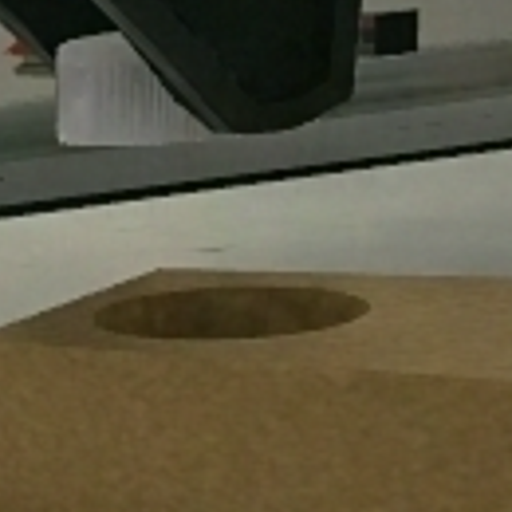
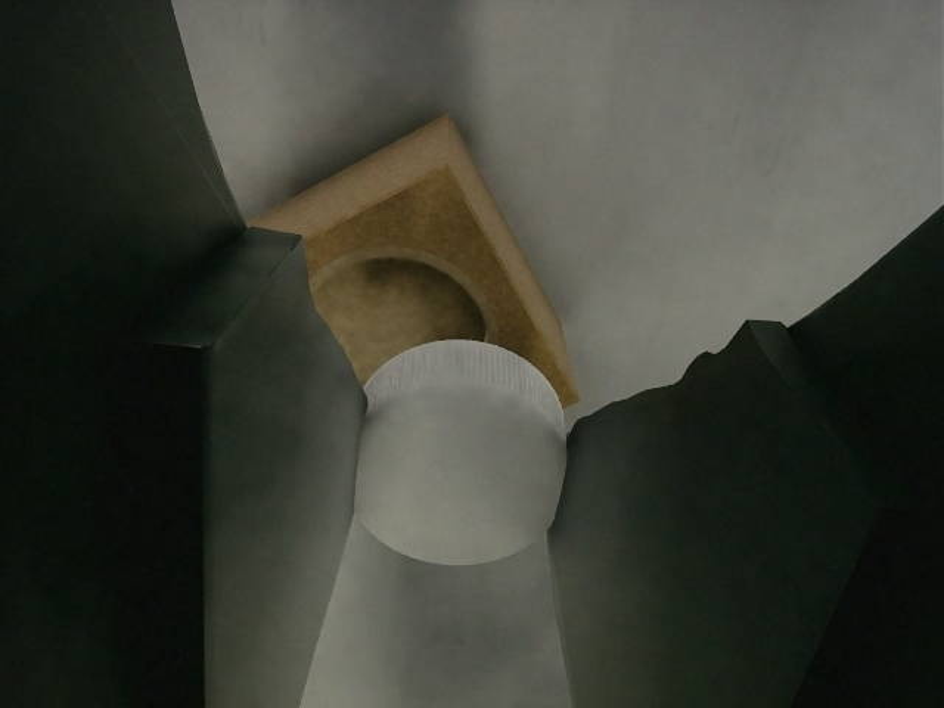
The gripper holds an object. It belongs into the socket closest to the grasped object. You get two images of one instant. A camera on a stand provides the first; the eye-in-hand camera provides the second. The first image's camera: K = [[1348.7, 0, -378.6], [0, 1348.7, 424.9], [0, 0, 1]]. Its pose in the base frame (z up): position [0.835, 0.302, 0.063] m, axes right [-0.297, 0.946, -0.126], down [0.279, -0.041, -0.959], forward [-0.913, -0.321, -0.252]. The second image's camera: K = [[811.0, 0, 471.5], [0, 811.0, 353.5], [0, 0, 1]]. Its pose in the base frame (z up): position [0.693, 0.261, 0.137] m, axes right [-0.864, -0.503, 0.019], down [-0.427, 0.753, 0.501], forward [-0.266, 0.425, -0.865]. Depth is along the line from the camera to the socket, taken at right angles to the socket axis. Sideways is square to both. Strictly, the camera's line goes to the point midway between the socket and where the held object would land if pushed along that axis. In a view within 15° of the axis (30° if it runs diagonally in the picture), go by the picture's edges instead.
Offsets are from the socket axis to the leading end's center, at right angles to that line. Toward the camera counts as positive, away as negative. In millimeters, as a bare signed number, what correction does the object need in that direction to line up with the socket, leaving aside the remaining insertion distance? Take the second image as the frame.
1.3

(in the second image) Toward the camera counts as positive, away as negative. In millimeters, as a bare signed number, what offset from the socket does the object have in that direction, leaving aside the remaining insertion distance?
-1.3
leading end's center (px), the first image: (184, 128)
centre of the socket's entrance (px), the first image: (225, 311)
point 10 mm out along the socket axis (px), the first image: (224, 223)
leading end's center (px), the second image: (458, 431)
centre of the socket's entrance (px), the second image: (393, 344)
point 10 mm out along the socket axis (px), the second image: (388, 379)
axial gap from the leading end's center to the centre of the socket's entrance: 20.1 mm
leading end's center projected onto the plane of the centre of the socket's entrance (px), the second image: (457, 355)
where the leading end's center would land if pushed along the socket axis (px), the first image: (188, 296)

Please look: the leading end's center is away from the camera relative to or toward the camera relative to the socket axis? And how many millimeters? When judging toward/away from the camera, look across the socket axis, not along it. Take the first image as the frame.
away, 9.3 mm

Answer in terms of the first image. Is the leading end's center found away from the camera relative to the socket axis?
yes
